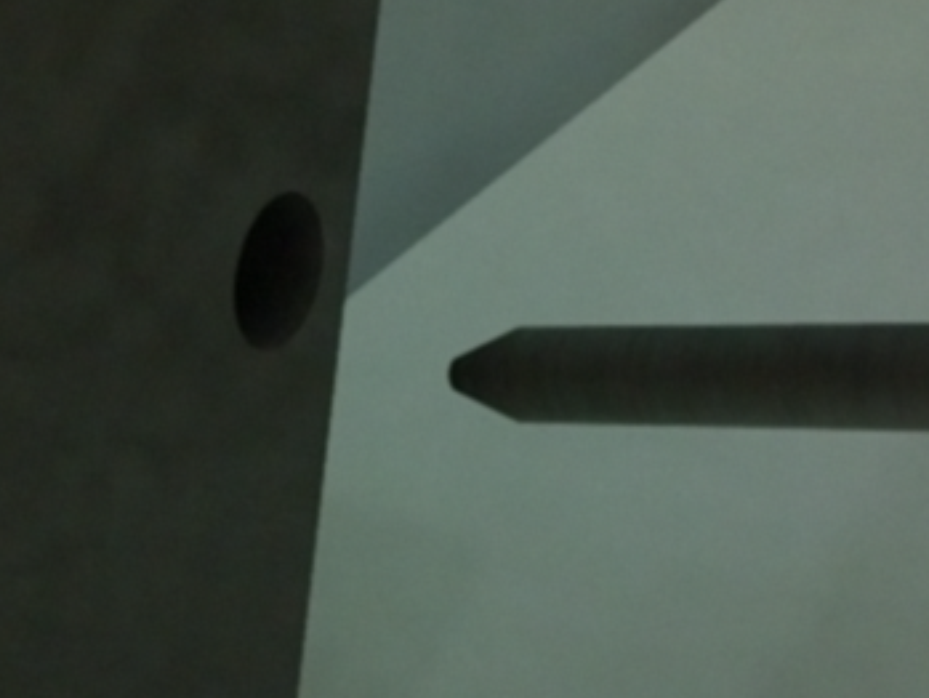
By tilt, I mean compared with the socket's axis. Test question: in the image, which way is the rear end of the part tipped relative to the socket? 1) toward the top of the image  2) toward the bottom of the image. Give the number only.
1

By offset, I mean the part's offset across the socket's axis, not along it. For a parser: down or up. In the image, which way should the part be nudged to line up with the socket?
up

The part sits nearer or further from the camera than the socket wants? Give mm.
Further, 3.1 mm.

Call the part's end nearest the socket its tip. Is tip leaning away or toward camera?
away

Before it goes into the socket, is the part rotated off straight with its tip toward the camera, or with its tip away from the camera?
It's rotated with its tip away from the camera.
